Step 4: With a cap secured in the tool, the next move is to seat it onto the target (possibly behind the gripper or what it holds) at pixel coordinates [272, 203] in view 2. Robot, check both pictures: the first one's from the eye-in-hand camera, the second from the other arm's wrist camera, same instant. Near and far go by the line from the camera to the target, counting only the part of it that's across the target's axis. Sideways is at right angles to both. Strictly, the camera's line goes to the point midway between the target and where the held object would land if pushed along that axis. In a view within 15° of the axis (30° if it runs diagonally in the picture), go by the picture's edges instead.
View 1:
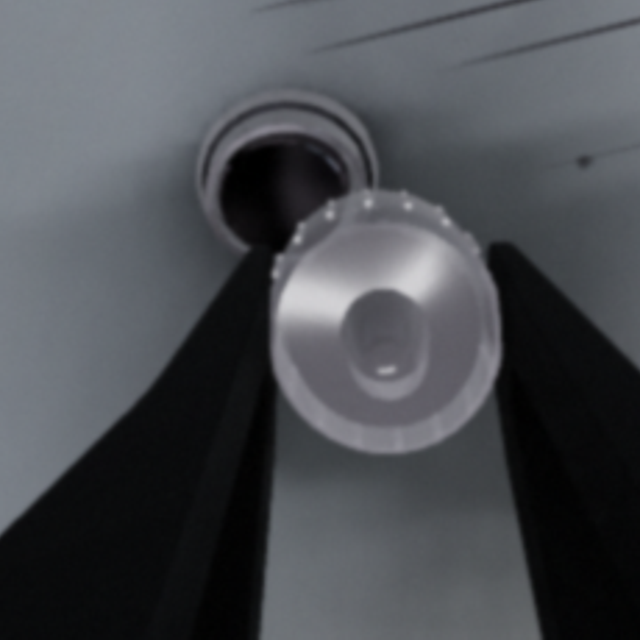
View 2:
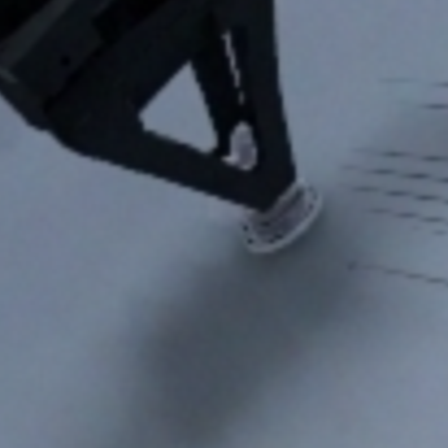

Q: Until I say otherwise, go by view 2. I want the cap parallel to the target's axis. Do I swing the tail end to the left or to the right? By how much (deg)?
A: left, 20°

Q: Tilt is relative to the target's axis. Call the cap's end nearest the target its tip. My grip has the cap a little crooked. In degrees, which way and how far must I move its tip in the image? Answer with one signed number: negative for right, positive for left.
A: -20°

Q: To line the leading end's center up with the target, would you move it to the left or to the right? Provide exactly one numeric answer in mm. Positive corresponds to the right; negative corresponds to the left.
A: 4

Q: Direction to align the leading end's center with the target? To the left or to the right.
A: right

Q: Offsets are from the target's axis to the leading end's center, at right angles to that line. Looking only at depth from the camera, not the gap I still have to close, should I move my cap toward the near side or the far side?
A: Toward the far side.

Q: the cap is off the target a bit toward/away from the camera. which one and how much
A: toward, 15 mm

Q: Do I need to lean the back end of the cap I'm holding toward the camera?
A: Yes.

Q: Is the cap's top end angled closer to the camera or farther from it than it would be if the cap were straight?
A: It's angled farther from the camera.
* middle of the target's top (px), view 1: (282, 200)
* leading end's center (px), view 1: (380, 300)
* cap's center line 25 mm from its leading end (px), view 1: (390, 376)
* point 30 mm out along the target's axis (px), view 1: (276, 343)
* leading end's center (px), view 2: (253, 198)
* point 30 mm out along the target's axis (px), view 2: (233, 137)
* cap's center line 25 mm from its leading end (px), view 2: (241, 124)
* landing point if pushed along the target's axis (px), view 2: (272, 229)
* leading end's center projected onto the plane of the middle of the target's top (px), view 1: (371, 239)

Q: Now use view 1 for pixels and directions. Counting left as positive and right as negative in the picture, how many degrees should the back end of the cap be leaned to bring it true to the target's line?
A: -2°

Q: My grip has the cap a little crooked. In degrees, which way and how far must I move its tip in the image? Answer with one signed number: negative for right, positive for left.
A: 2°
